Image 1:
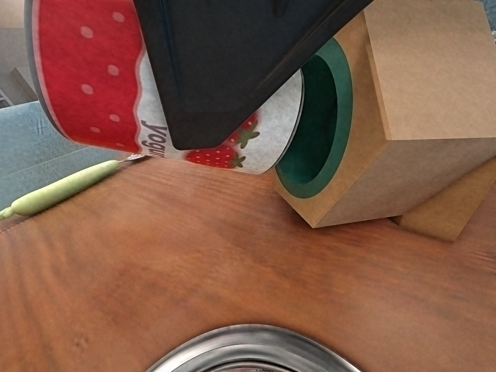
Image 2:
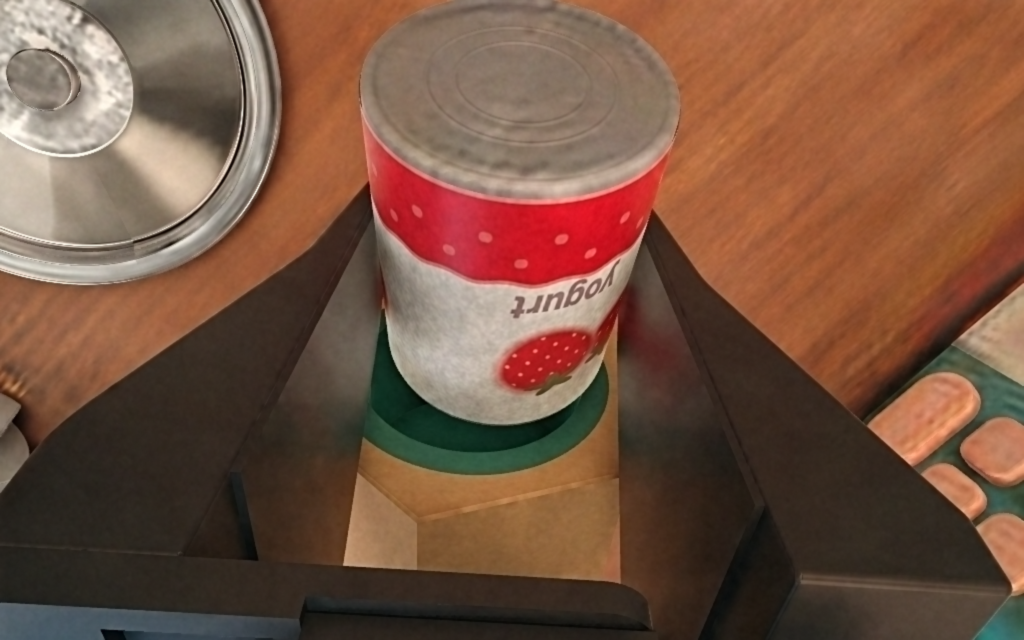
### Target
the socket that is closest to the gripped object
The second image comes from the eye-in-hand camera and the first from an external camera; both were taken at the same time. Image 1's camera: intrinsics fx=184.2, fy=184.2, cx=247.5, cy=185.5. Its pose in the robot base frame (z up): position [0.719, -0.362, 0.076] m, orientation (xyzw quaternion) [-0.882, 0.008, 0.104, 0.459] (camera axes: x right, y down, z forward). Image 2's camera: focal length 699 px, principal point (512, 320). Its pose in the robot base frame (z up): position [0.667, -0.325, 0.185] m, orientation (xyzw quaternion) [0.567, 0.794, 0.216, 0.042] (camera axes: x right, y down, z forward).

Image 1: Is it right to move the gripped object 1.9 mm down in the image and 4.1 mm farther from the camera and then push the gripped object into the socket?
Not yet. That move goes the wrong way. Swing the gripped object's tail end 15 deg down in the image and 7 deg farther from the camera, pivoting on its leading end. Move the gripped object 1.9 mm down in the image and 4.1 mm closer to the camera. Then push it straight in.
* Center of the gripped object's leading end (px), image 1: (267, 121)
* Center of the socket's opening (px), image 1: (295, 126)
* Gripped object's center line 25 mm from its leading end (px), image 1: (208, 102)
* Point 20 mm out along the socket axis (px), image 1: (248, 126)
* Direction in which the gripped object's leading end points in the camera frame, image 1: [0.91, 0.13, 0.40]
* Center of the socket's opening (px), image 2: (473, 368)
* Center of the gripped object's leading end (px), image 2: (497, 331)
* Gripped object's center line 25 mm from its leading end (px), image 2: (505, 252)
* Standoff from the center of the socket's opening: 10.8 mm
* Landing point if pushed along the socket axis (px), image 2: (494, 370)
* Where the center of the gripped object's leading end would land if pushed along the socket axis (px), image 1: (291, 121)
